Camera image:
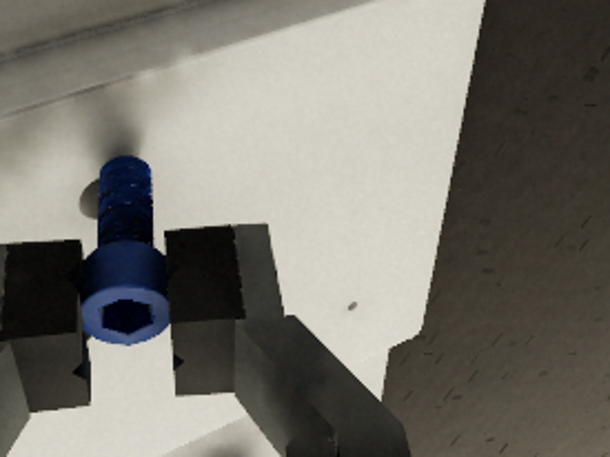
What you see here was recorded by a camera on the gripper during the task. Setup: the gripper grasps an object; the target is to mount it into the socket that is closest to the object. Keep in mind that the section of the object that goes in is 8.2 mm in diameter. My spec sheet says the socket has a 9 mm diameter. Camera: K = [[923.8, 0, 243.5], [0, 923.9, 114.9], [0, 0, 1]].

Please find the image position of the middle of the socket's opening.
(106, 197)
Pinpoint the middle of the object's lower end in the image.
(125, 172)
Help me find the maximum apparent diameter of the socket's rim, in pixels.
56 px
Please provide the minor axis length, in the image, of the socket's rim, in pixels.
38 px
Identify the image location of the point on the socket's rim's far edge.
(116, 213)
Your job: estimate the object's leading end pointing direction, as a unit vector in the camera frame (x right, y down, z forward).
[-0.10, -0.63, 0.77]
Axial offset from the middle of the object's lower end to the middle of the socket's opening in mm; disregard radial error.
2.6 mm
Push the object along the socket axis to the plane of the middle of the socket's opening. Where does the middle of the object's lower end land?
(119, 162)
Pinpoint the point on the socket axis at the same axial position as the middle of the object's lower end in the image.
(112, 207)
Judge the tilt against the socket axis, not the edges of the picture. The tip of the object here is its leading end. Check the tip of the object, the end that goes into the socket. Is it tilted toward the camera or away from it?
Away from it
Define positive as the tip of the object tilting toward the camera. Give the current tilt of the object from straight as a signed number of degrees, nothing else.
-7
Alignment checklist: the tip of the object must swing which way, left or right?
left
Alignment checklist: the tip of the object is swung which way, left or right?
right
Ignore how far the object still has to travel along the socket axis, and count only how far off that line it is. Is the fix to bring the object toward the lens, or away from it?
Away from the lens, 5.2 mm.
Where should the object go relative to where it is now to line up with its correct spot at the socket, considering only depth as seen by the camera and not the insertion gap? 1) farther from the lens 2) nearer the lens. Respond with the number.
1
